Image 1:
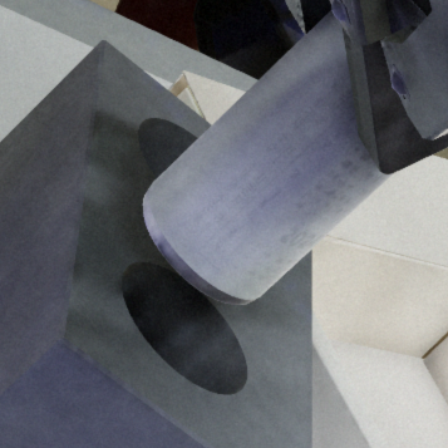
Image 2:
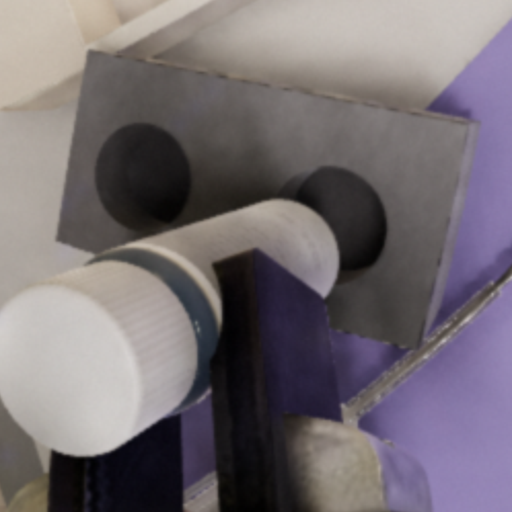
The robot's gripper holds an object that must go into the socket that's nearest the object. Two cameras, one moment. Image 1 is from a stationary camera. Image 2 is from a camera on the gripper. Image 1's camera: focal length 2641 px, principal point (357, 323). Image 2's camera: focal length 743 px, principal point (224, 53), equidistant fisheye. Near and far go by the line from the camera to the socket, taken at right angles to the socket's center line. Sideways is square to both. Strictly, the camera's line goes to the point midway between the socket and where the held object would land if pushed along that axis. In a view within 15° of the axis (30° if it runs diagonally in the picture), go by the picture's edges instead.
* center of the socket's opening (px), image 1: (185, 327)
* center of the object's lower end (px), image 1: (195, 249)
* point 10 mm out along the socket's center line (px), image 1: (228, 287)
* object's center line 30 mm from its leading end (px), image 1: (328, 124)
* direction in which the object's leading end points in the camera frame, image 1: [-0.68, 0.61, 0.40]
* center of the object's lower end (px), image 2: (285, 255)
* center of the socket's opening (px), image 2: (327, 226)
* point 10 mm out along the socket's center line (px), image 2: (313, 233)
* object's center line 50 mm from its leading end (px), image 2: (172, 316)
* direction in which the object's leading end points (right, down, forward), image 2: [0.39, 0.07, 0.92]
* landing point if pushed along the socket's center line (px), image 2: (298, 248)
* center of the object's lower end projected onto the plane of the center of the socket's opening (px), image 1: (156, 286)
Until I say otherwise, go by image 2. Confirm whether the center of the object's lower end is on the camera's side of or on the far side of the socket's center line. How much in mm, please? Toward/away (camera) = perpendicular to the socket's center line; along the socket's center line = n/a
far side, 7.9 mm
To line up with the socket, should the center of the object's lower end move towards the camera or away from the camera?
towards
